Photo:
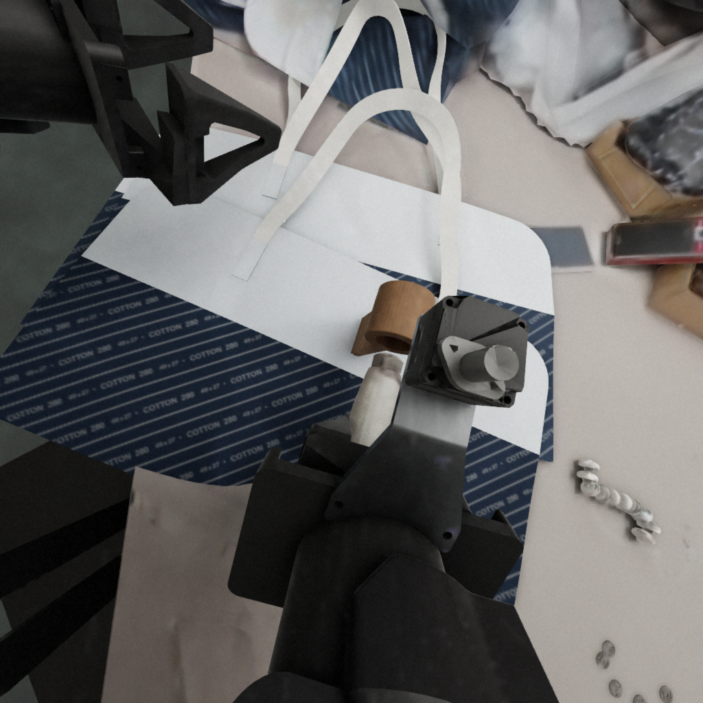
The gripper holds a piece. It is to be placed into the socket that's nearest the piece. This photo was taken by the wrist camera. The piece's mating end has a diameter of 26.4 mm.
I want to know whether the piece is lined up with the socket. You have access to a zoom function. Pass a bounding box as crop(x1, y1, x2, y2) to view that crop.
crop(290, 310, 460, 480)
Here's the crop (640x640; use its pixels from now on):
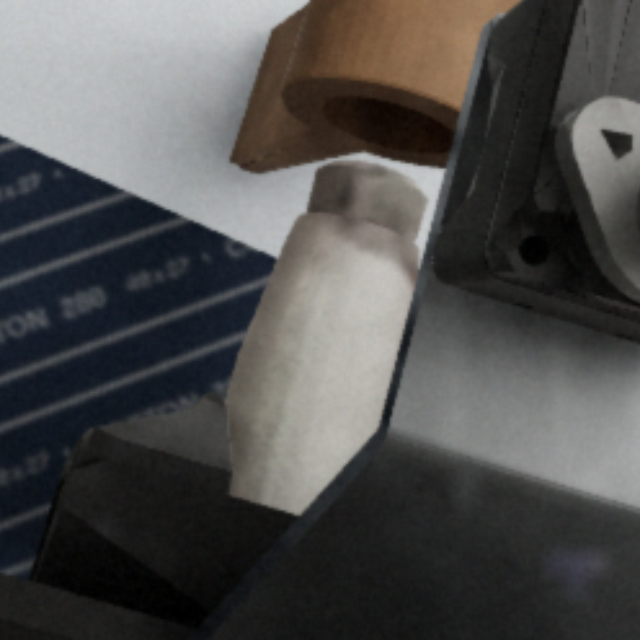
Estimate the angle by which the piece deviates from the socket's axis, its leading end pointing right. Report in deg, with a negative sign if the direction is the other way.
-1
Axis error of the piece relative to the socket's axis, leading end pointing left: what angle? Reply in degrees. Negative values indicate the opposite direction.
1
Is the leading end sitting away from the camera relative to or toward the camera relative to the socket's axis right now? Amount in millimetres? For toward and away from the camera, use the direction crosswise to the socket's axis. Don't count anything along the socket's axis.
Away, 2.3 mm
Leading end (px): (373, 177)
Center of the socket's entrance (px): (388, 126)
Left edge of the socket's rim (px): (319, 107)
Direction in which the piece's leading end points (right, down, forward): [0.29, -0.92, 0.27]
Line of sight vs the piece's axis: 73 deg
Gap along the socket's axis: 10.2 mm
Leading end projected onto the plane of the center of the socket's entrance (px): (387, 129)
